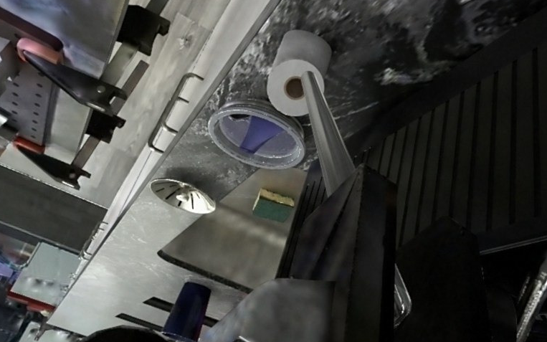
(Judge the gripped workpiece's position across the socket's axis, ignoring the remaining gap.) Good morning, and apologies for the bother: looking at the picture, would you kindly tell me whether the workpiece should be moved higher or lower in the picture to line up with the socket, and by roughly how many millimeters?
Lower, by 7 mm

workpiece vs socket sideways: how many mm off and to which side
7 mm, right

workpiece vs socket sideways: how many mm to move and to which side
7 mm, left

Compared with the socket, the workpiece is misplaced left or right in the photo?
Right

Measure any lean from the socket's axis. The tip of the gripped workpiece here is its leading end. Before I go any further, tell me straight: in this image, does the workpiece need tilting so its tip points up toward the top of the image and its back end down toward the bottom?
No
